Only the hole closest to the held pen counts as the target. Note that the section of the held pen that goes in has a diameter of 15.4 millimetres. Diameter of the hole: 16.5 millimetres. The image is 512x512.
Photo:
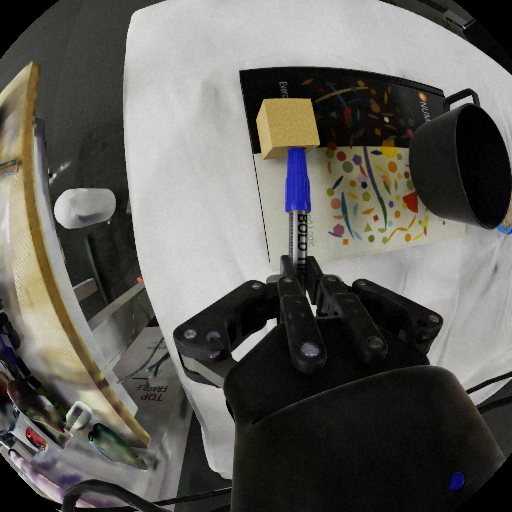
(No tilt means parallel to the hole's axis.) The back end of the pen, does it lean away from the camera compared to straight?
No
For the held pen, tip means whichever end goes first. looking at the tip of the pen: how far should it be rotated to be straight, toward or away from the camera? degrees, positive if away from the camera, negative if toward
-13°
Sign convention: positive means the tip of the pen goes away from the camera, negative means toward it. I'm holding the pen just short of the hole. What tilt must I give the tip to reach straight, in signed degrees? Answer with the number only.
-13
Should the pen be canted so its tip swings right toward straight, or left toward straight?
Left
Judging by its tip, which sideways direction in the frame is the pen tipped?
Right
